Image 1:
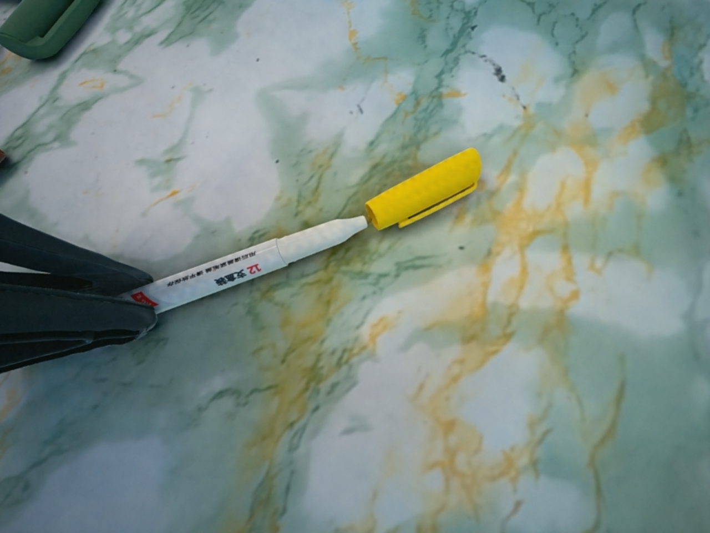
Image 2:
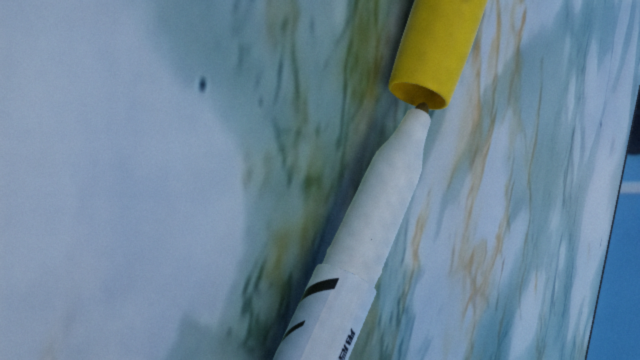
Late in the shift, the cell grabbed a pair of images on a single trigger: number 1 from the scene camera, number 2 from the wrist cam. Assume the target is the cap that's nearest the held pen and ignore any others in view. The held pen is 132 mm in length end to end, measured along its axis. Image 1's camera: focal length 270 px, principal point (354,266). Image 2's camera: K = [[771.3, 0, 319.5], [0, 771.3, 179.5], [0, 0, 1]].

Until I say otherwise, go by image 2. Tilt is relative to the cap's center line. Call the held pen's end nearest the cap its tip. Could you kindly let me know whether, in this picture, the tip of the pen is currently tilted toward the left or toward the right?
The tip is tilted toward the right.
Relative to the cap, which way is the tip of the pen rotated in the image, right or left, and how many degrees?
Right, 5 degrees
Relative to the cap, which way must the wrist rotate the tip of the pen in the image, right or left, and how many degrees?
Left, 5 degrees
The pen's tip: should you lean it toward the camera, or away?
toward
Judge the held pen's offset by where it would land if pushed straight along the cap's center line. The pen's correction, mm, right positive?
-1.5 mm
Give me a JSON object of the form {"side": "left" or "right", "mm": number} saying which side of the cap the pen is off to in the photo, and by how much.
{"side": "right", "mm": 1.5}
